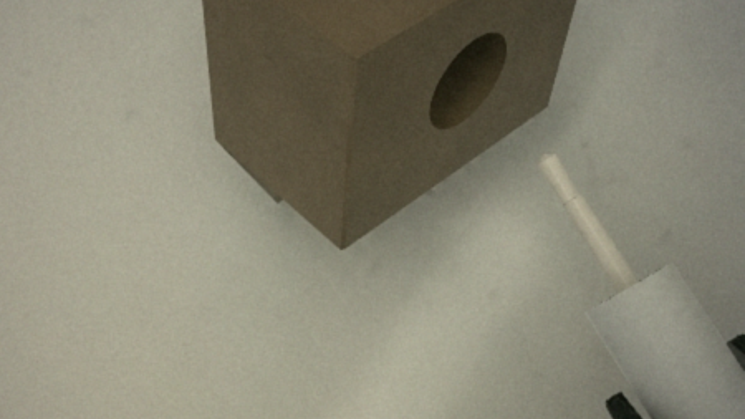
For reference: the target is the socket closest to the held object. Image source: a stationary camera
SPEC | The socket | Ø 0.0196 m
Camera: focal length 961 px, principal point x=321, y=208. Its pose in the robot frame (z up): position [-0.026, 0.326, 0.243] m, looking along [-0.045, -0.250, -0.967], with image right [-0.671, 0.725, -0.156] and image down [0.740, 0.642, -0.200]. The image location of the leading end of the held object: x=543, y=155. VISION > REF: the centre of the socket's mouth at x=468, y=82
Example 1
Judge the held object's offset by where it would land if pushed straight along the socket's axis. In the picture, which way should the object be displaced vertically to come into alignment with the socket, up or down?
Up
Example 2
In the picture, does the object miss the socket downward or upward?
It misses downward in the picture.
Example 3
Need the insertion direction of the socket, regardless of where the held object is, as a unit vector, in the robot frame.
[0.00, -0.97, -0.24]
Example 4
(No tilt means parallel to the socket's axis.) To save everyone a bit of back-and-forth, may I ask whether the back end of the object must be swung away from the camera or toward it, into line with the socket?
Toward
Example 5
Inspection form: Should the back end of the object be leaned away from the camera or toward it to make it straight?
The back end should be leaned 10.7° toward the camera.
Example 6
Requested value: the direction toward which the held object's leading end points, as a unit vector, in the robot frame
[-0.31, -0.95, 0.03]
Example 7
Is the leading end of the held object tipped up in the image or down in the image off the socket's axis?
up
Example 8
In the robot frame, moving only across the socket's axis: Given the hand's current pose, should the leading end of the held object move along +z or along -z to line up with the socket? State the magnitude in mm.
3 mm -z
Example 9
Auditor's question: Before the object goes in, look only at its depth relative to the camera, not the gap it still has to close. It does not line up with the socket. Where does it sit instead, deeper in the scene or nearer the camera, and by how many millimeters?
Nearer the camera, 4 mm
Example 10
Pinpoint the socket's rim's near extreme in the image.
x=447, y=66
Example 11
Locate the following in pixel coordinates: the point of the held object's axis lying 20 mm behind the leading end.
x=611, y=261
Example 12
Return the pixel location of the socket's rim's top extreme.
x=502, y=35
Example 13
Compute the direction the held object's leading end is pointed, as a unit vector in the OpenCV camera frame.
[-0.49, -0.85, 0.22]
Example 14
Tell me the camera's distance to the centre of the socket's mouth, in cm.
17.2 cm
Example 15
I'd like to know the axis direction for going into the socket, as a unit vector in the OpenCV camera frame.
[-0.67, -0.57, 0.48]
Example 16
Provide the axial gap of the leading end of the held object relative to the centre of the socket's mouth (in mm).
21
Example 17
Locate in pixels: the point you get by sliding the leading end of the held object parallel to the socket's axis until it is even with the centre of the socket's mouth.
x=450, y=90
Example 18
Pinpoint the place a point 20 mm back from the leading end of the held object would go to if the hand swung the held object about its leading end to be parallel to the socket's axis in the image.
x=644, y=227
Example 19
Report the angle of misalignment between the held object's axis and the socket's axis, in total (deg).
24.0
